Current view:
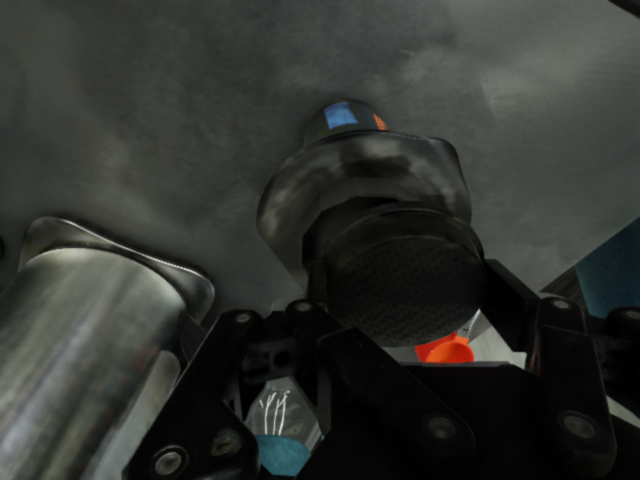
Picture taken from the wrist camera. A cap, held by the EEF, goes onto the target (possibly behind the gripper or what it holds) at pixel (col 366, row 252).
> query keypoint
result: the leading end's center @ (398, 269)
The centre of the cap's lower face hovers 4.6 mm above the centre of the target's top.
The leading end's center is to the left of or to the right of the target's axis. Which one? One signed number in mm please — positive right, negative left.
12.5
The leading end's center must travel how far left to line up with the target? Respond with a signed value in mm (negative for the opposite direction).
12.5
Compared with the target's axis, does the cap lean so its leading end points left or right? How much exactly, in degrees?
right, 1°
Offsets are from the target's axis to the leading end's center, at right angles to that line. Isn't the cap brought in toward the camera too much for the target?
No
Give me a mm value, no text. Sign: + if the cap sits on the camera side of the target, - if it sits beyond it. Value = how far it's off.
-10.1
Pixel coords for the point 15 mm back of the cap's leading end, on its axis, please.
(404, 293)
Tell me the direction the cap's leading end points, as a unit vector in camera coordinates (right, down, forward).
[0.00, -0.62, 0.79]
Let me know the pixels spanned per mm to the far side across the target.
1.7
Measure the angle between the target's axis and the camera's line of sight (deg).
39°
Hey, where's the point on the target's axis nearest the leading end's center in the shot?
(367, 259)
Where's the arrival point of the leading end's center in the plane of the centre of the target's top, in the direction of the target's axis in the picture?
(396, 263)
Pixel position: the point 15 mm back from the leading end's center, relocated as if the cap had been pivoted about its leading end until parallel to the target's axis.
(404, 293)
